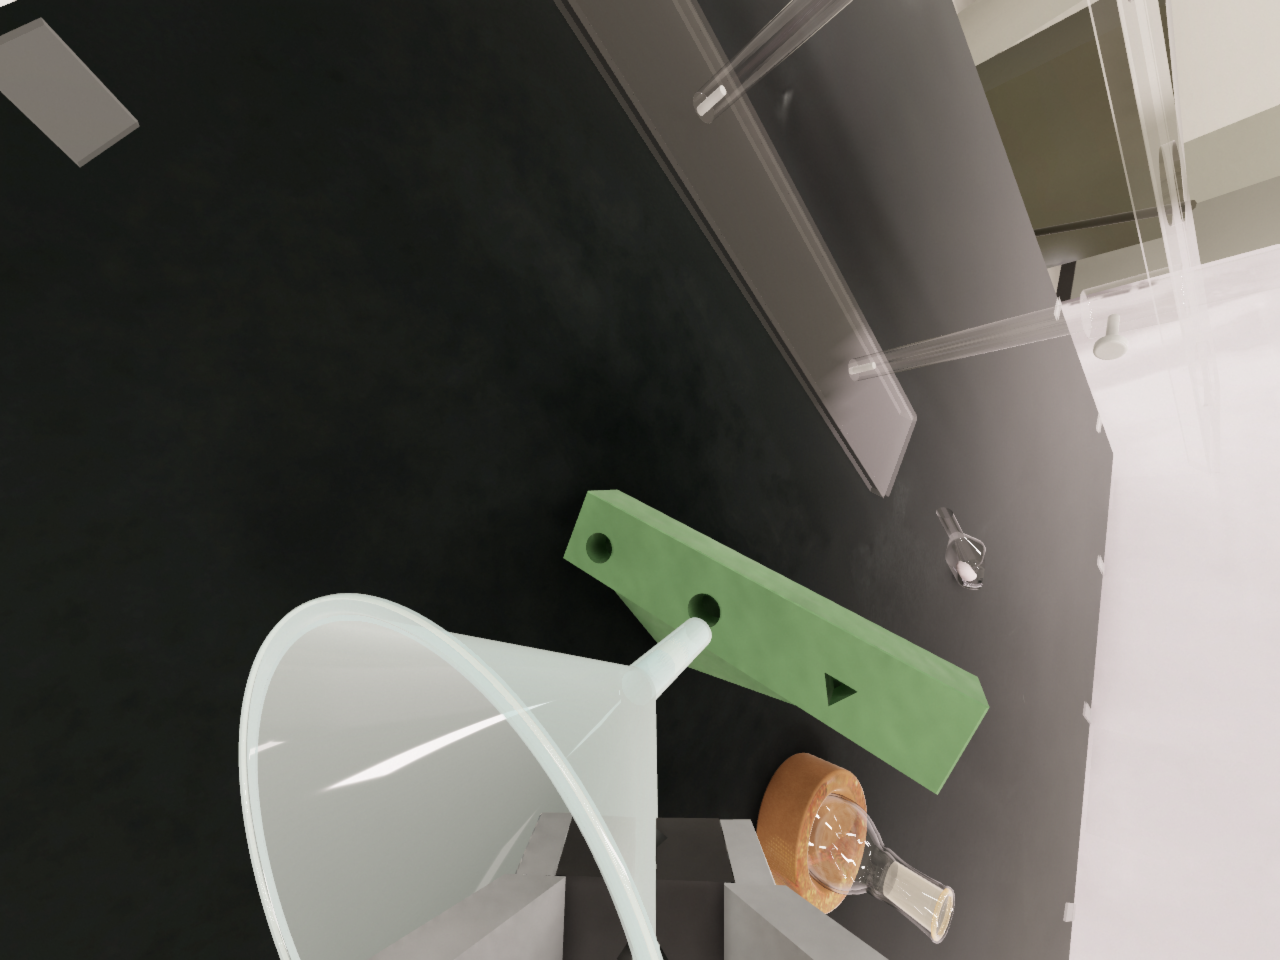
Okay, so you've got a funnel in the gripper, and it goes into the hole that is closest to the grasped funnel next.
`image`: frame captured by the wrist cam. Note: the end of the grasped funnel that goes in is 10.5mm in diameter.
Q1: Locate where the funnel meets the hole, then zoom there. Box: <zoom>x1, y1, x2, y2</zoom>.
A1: <zoom>630, 550, 770, 690</zoom>
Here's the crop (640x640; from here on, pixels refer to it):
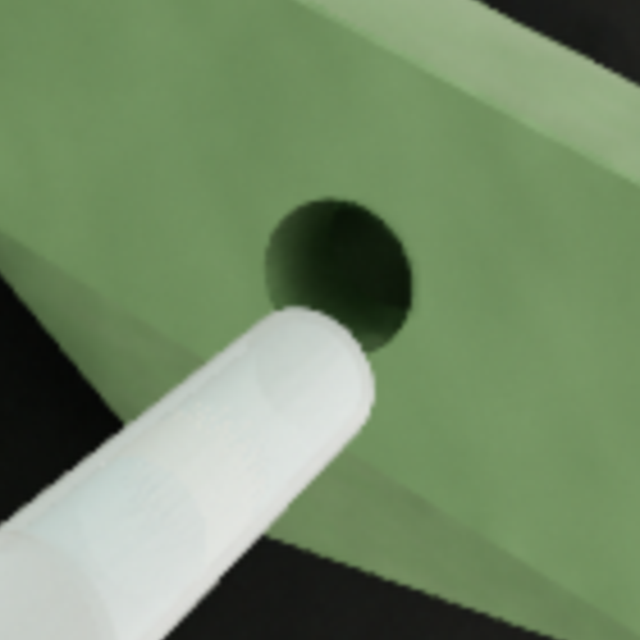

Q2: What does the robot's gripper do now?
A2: Swing the funnel's tail end 5° up in the image, pivoting on its leading end. Move the funnel 3.0 mm left and 3.5 mm up in the image. Then guide it straight in.

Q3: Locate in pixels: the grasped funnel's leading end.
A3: (307, 376)

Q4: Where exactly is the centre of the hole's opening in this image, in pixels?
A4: (337, 277)

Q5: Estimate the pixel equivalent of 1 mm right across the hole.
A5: 12.1

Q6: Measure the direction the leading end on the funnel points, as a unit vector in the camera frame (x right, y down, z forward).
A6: [0.50, -0.09, 0.86]

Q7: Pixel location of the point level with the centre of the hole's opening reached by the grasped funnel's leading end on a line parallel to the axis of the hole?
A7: (373, 327)
